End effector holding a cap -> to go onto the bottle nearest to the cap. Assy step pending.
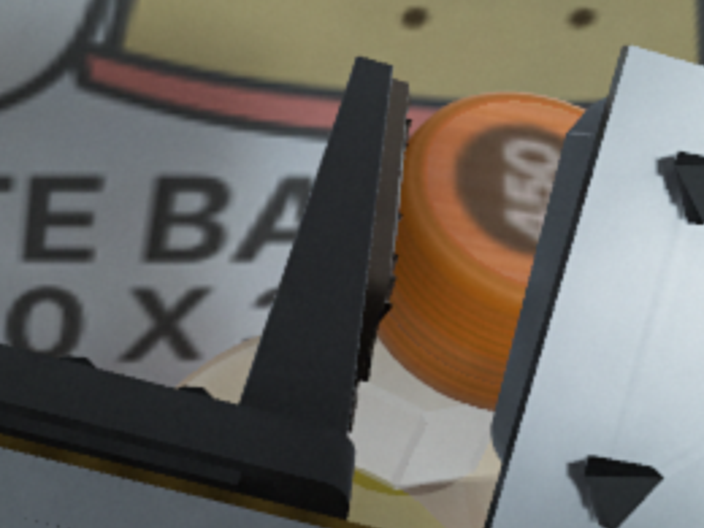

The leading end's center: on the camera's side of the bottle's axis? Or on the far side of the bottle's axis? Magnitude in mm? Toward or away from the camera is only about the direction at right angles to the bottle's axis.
3 mm to the far side
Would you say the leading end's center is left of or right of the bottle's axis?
Right
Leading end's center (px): (494, 296)
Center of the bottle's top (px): (429, 325)
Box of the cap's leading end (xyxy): [358, 187, 627, 416]
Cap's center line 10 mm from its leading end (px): (519, 243)
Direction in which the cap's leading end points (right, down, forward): [-0.25, 0.59, 0.77]
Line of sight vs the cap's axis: 40°
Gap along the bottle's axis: 6 mm
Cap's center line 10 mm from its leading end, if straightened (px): (519, 243)
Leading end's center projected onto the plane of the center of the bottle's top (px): (479, 328)
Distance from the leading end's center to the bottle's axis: 6 mm
